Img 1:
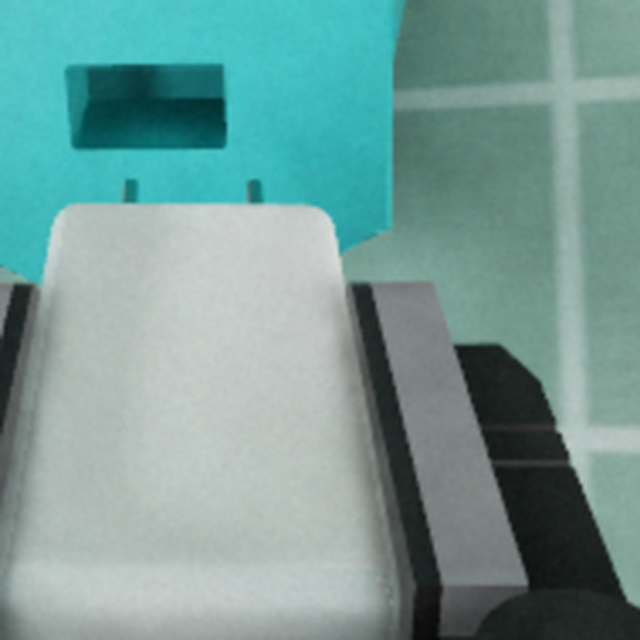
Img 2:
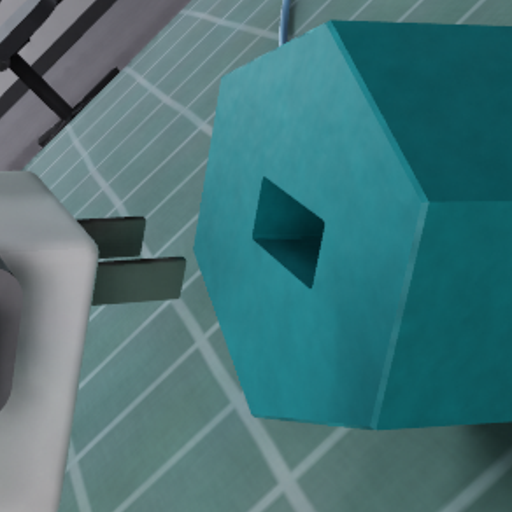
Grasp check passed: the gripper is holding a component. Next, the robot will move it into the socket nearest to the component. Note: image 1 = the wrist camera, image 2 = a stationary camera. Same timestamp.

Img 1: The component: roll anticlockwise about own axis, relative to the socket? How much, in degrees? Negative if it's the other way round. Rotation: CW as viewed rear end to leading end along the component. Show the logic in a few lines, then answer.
Across its leading end, its midline runs from (124, 204) to (260, 205)
Matched to the socket, that would run from (124, 207) to (260, 202)
So it's rolled about 3° clockwise
=> -3
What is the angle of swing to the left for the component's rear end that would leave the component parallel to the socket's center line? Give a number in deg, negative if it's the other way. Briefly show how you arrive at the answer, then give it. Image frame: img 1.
Leading end at (192, 204)
50 mm back along its center line: (192, 535)
If it were straight, that would be at (144, 530)
The difference has a component of 47.9 px to the right
At about 13.91 px/mm, that's 47.9 / 13.91 = 3.4 mm
Its rear end leans asin(3.4 / 50) = 4° that way, so its leading end points to the left
=> 4
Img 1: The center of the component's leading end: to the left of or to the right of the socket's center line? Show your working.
Leading end at (192, 204), socket at (146, 107)
Gap along the axis ≈ 23.9 mm
Pushed straight in, it lands at (206, 110)
Its miss has a component of 59.3 px to the right
Scale that way ≈ 8.4 px/mm
Offset = 59.3 / 8.4 = 7.1 mm
=> right
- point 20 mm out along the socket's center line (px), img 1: (127, 184)
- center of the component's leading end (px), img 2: (161, 256)
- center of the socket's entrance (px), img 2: (286, 230)
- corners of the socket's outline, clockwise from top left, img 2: (263, 175), (325, 221), (311, 290), (251, 238)
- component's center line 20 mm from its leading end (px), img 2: (32, 264)
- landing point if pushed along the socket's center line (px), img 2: (309, 252)
